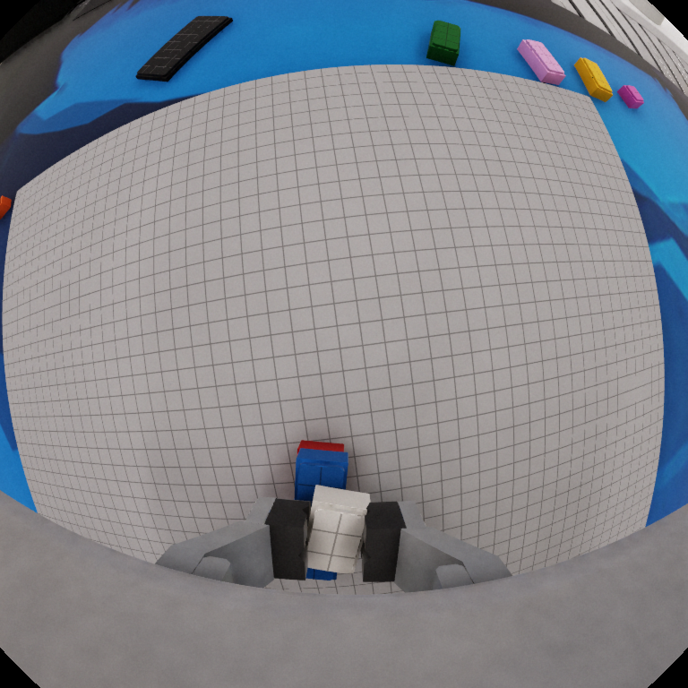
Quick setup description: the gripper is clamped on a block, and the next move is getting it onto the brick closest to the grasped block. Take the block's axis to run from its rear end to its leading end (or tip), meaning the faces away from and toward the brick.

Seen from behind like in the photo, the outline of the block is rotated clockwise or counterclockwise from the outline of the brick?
clockwise
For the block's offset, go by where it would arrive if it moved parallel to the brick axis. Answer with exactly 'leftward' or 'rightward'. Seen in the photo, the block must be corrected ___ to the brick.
leftward
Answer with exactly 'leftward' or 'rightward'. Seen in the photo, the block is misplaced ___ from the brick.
rightward
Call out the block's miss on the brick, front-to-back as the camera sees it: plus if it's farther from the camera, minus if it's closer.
-5.8 mm
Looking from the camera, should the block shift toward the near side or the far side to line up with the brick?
Far side
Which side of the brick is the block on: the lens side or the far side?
the lens side
